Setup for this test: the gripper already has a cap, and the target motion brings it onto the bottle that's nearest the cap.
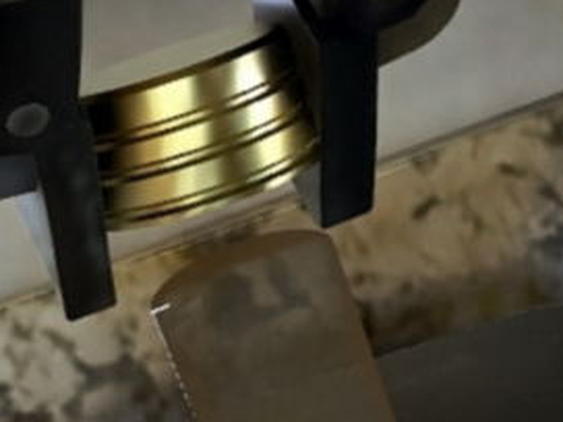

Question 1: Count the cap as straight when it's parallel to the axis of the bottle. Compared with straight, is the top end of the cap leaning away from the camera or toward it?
Away

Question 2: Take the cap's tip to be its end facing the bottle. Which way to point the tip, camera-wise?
Away from the camera.

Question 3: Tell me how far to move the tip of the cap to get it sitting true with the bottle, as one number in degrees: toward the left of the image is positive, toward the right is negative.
-3°

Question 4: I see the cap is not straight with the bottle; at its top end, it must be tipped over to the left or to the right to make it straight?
It must be tipped to the left.

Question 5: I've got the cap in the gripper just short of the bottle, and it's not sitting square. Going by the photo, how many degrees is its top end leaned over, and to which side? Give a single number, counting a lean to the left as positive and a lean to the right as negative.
-3°
